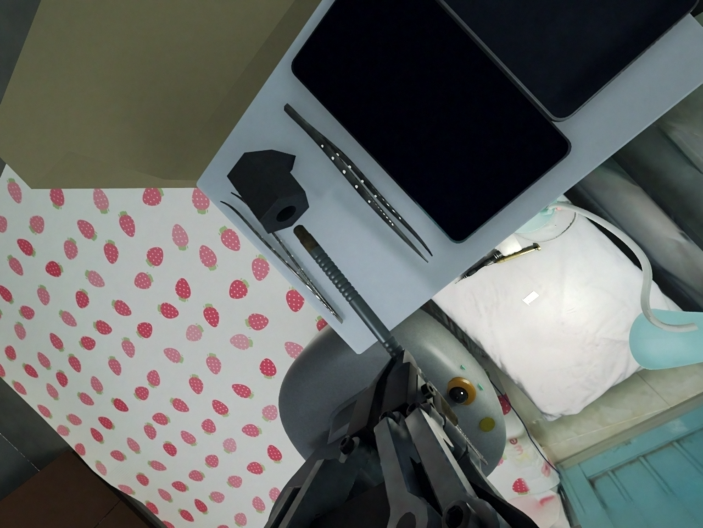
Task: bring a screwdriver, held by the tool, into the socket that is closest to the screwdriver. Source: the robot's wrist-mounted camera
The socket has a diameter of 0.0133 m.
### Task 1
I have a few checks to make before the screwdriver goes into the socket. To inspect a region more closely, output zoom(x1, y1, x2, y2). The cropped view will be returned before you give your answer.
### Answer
zoom(230, 180, 330, 280)
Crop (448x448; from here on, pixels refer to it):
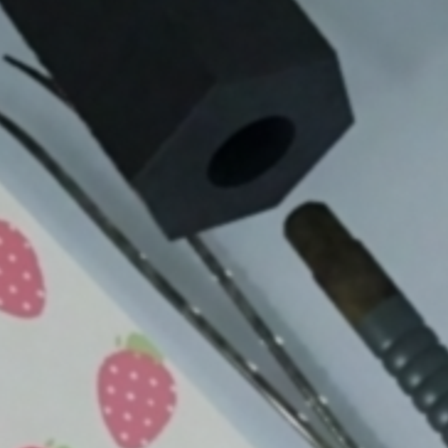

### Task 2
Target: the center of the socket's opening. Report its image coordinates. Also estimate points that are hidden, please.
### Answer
(251, 152)

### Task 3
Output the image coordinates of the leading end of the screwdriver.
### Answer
(299, 213)

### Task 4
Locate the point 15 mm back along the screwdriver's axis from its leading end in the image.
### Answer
(366, 297)

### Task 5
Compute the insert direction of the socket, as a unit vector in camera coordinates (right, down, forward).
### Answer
[-0.60, -0.77, 0.23]

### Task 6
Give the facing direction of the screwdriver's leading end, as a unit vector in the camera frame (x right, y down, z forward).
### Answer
[-0.63, -0.76, 0.16]

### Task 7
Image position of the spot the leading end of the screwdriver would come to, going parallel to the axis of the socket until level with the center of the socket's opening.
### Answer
(269, 174)

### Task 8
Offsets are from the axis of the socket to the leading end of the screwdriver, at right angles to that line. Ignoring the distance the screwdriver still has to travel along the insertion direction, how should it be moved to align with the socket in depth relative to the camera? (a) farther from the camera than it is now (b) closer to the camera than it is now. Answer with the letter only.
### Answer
b

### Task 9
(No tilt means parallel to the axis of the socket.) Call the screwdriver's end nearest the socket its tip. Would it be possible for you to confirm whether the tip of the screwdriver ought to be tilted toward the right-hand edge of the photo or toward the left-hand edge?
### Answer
It ought to be tilted toward the right-hand edge.

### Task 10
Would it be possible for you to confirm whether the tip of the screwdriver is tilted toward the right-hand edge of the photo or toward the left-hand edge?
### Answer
It is tilted toward the left-hand edge.

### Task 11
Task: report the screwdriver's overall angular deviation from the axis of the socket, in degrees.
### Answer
4
